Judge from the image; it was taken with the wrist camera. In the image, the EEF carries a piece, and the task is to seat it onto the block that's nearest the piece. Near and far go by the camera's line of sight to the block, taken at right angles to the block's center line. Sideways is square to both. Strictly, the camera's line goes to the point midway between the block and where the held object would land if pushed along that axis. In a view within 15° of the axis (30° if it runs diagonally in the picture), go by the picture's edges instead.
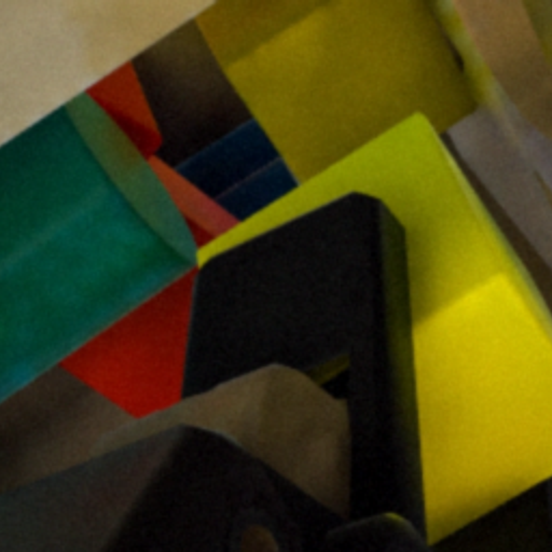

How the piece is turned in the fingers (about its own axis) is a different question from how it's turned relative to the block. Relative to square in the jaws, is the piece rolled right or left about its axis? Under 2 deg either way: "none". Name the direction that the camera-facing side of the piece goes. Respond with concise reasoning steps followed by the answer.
Across its leading end, its midline runs from (266, 325) to (478, 195)
Square in the fingers, that would run from (267, 326) to (477, 194)
So it's rolled about 1° right
=> none
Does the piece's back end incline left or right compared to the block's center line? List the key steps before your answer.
Leading end at (371, 261)
20 mm back along its center line: (414, 376)
If it were straight, that would be at (432, 364)
The difference has a component of 21.6 px left
At about 9.45 px/mm, that's 21.6 / 9.45 = 2.3 mm
Its back end leans asin(2.3 / 20) = 7° that way, so its leading end points right
=> Left
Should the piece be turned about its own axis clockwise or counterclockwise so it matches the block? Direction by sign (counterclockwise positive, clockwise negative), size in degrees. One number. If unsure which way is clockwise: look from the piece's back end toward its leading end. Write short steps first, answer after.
Across its leading end, its midline runs from (266, 325) to (478, 195)
Matched to the block, that would run from (262, 321) to (481, 200)
So it's rolled about 4° counterclockwise
=> -4
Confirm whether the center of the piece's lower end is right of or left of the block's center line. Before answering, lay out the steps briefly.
Leading end at (371, 261), block at (359, 91)
Gap along the axis ≈ 38.1 mm
Pushed straight on, it lands at (283, 115)
Its miss has a component of 76.3 px left
Scale that way ≈ 7.0 px/mm
Offset = 76.3 / 7.0 = 10.9 mm
=> Left
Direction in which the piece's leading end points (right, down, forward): [-0.27, -0.64, 0.72]
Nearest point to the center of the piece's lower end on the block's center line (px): (460, 230)
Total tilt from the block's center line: 7 deg
